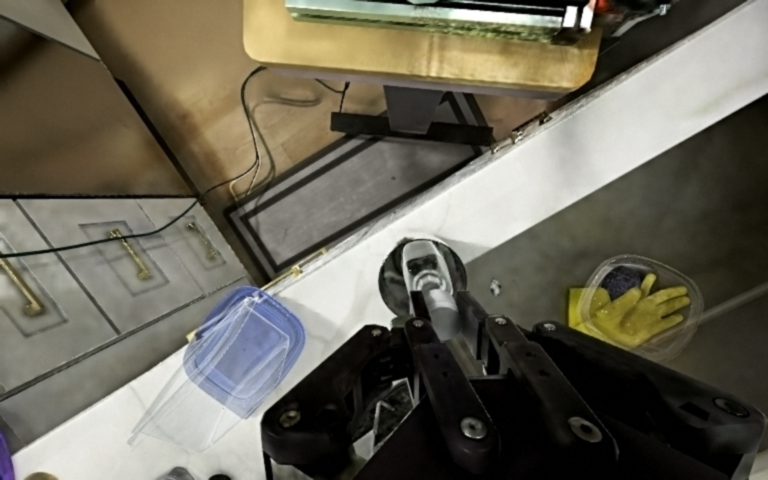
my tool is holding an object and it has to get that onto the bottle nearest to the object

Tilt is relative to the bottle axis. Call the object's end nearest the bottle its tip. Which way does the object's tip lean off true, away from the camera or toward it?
Toward
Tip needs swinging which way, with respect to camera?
Away from the camera.
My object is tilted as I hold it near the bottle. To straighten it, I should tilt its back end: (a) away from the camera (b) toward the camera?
b
